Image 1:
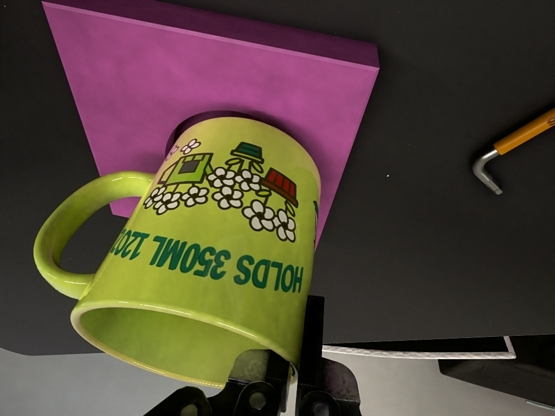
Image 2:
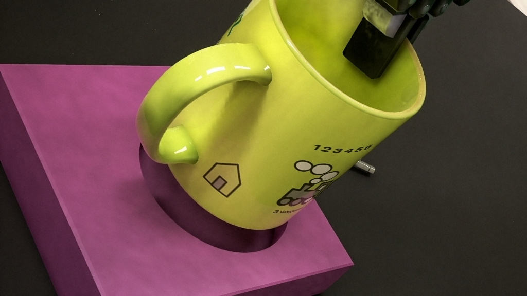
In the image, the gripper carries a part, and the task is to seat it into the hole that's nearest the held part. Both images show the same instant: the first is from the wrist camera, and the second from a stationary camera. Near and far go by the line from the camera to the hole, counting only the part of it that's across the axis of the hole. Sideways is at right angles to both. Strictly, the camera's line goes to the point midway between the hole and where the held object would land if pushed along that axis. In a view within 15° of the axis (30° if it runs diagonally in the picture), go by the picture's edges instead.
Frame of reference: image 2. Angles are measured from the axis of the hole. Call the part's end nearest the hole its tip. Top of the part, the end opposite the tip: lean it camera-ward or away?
Away
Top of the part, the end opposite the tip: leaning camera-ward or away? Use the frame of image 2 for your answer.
Camera-ward
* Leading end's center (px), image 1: [245, 180]
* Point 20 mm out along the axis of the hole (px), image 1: [226, 199]
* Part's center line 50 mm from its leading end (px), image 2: [289, 99]
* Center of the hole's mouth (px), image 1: [235, 176]
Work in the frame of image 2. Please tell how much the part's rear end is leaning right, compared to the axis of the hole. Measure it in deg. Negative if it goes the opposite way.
3
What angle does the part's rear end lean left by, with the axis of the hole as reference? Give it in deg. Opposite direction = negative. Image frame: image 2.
-3
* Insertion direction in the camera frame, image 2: [-0.53, 0.61, 0.59]
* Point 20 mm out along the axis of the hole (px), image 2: [237, 155]
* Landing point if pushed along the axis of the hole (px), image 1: [249, 170]
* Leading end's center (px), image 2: [231, 158]
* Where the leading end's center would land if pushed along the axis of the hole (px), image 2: [223, 168]
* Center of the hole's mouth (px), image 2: [216, 179]
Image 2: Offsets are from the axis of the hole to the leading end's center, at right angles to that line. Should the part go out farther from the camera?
No
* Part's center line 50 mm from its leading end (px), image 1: [221, 254]
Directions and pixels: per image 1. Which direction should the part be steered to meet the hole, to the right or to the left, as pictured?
It should be steered to the left.
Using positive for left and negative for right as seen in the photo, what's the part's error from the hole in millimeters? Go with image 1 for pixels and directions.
-6.3 mm
